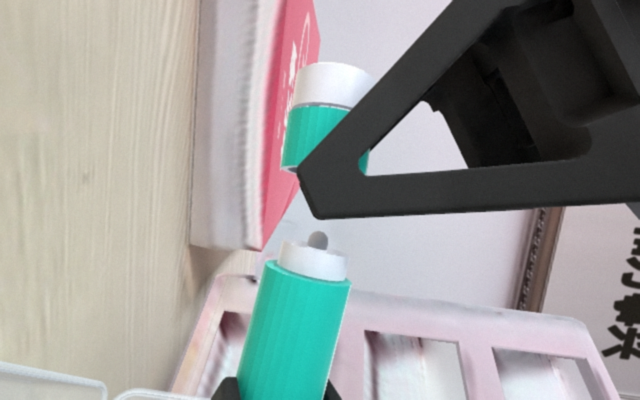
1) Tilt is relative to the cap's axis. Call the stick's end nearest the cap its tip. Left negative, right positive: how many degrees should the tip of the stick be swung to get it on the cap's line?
-6°
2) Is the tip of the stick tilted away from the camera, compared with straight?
No
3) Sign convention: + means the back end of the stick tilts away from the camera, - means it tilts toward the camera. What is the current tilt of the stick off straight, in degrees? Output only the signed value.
+2
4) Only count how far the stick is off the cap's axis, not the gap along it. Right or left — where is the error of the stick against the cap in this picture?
Right
